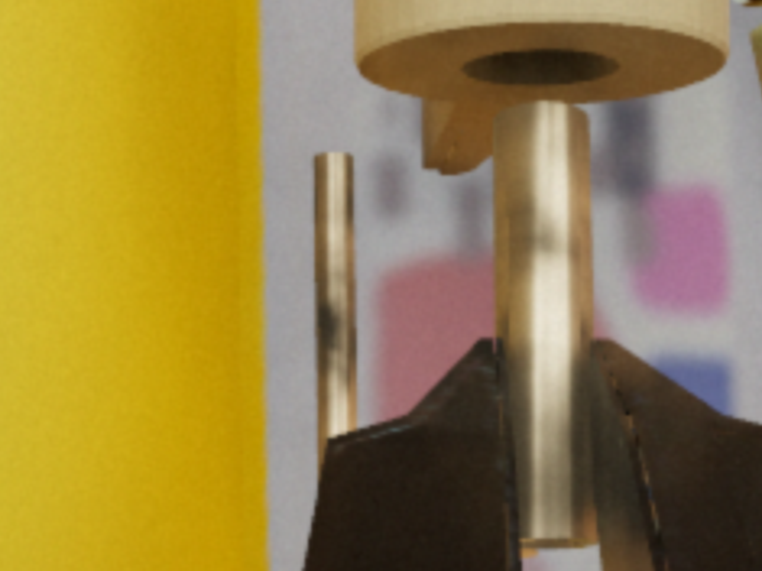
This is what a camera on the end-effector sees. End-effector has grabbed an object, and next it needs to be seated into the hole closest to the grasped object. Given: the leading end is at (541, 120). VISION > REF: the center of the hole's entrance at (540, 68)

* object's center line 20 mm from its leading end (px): (544, 343)
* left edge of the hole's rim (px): (460, 70)
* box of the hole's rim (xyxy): [460, 49, 620, 85]
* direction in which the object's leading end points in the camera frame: [0.00, -0.98, 0.21]
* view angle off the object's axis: 67.9°
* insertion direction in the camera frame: [0.00, -1.00, 0.02]
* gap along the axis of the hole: 3.0 mm
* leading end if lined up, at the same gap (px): (540, 104)
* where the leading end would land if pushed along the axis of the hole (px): (540, 86)

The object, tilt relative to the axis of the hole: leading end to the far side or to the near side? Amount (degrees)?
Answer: far side, 11.1°

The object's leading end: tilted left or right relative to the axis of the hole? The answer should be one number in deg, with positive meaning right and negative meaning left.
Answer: -0.6

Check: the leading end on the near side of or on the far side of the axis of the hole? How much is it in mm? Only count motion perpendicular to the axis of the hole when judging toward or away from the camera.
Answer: far side, 7.0 mm

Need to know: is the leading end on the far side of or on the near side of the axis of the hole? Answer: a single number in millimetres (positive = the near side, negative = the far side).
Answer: -7.0
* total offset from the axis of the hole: 7.0 mm
